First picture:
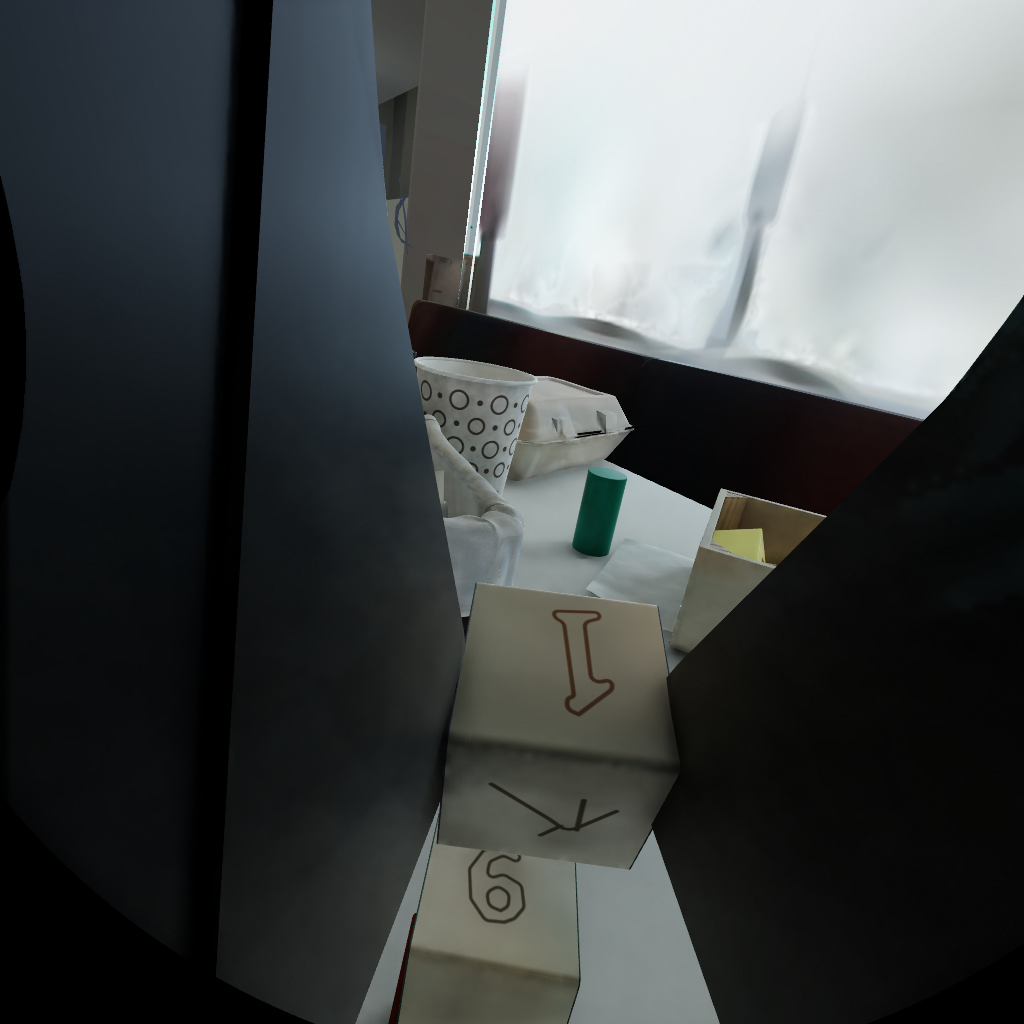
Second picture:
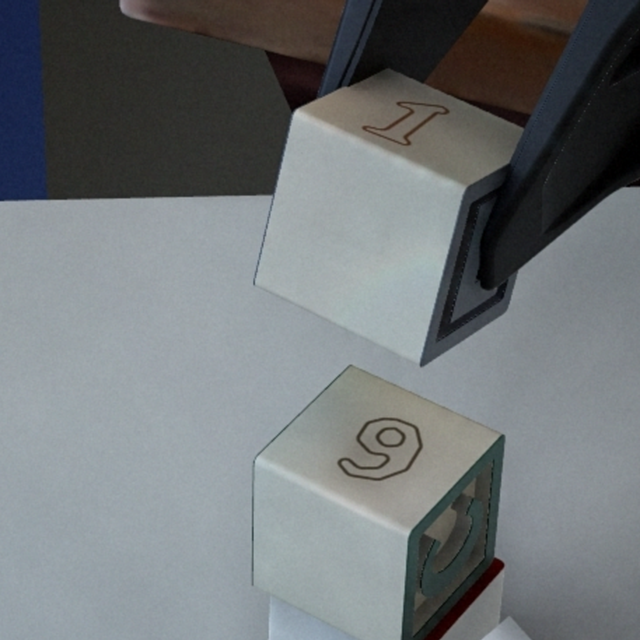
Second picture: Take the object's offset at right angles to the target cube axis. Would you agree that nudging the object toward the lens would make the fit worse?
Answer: No
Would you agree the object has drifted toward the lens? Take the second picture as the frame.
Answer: No
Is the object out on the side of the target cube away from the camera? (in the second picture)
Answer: Yes
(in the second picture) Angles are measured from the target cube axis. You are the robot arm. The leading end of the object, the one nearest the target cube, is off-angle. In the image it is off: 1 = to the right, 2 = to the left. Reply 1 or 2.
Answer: 2
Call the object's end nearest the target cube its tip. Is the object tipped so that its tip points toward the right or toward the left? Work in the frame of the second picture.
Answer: Its tip points toward the left.
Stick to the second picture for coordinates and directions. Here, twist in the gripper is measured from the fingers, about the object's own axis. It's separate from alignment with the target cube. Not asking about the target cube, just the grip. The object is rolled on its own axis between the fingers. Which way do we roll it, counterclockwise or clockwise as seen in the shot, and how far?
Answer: Clockwise, 2°
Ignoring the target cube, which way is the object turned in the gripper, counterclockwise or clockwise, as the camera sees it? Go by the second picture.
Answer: It's turned counterclockwise in the gripper.
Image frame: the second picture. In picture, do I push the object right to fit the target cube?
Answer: Yes
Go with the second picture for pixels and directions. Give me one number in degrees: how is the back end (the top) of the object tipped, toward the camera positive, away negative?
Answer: -13°
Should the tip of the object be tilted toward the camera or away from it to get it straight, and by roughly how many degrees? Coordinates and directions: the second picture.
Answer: Away from the camera, 13°
